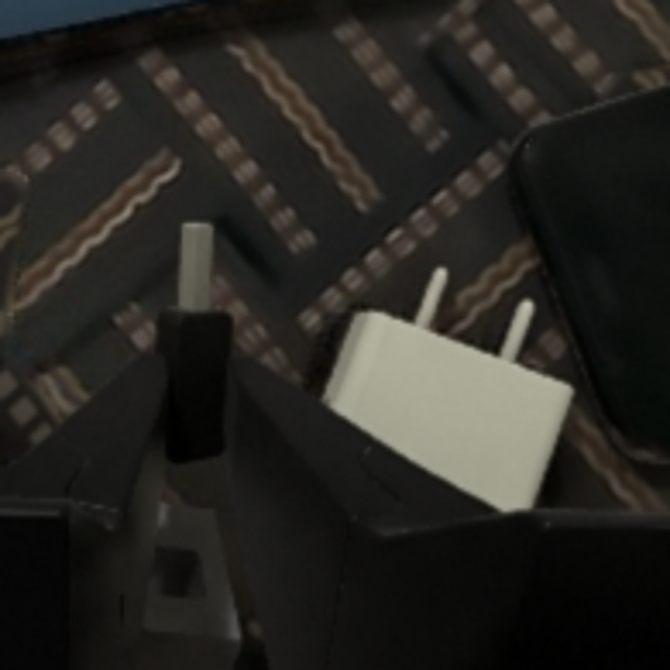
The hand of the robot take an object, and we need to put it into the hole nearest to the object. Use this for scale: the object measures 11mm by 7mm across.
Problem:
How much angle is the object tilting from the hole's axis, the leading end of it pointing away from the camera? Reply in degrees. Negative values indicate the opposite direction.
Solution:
-10.8

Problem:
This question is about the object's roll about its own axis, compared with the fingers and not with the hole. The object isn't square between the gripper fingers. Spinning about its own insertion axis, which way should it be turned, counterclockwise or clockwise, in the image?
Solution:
clockwise

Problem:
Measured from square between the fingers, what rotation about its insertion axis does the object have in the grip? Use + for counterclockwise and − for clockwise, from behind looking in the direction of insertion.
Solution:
28.2°

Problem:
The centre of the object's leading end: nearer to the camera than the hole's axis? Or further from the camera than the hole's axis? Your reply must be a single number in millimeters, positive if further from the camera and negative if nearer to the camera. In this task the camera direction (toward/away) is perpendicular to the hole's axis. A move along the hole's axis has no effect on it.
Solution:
+7.7

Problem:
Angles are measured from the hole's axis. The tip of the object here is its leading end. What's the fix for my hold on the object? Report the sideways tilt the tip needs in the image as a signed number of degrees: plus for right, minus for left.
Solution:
-13.0°

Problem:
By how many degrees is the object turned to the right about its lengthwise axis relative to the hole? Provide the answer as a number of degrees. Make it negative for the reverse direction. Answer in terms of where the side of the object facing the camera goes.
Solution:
+23.4

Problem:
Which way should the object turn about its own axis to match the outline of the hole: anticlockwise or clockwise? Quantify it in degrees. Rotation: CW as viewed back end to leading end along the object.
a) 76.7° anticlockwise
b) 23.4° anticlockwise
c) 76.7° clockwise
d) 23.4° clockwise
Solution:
d
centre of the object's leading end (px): [188, 454]
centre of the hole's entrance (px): [160, 569]
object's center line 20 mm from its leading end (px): [194, 333]
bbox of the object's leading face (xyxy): [148, 441, 228, 469]
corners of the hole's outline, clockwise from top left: [115, 540], [199, 550], [207, 600], [116, 591]
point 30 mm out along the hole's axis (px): [207, 411]
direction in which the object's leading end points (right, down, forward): [-0.04, 0.99, 0.15]
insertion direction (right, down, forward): [-0.23, 0.91, 0.35]

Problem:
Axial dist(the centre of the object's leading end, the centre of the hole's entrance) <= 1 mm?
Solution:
no
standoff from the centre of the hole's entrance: 16.8 mm
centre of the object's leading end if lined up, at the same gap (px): [185, 485]
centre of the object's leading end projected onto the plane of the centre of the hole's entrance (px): [164, 535]
